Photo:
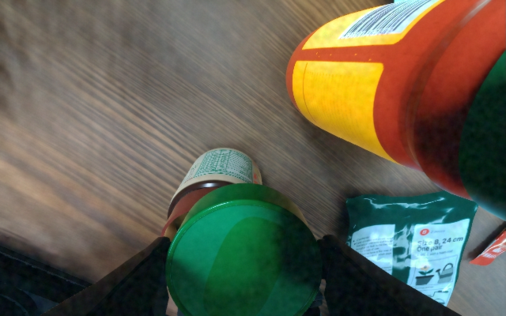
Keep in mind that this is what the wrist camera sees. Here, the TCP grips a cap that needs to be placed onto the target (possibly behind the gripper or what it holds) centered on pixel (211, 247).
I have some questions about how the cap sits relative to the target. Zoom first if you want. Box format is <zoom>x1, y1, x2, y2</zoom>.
<zoom>130, 6, 440, 316</zoom>
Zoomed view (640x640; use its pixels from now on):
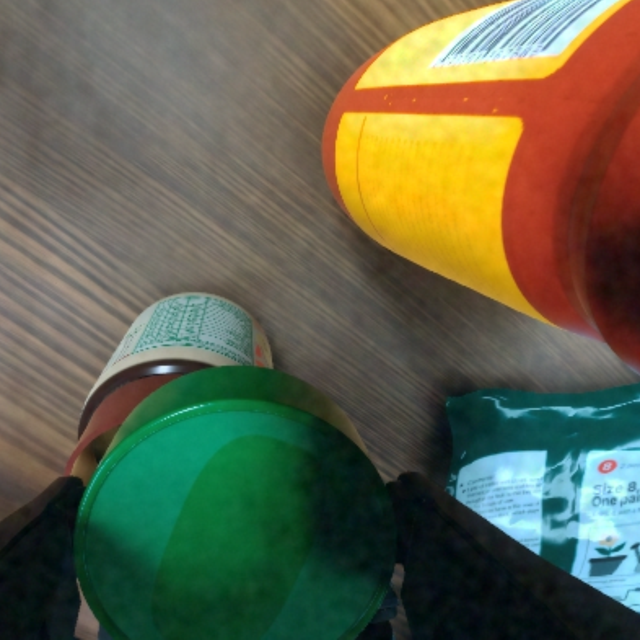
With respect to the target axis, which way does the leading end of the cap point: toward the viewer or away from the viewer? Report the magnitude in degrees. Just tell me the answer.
away, 13°
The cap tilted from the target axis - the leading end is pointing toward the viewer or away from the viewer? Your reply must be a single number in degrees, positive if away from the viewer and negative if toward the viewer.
13
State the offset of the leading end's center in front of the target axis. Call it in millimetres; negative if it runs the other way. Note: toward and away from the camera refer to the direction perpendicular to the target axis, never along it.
15
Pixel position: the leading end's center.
(237,493)
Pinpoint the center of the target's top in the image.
(169,497)
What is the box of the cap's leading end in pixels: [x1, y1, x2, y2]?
[102, 364, 370, 609]
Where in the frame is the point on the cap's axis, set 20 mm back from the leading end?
(237,552)
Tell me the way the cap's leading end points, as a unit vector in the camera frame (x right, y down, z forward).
[-0.03, -0.18, 0.98]
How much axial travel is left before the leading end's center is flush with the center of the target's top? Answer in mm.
11 mm
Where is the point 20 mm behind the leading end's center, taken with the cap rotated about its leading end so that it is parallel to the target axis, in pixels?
(236,569)
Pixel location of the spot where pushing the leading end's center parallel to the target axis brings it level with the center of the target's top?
(238,463)
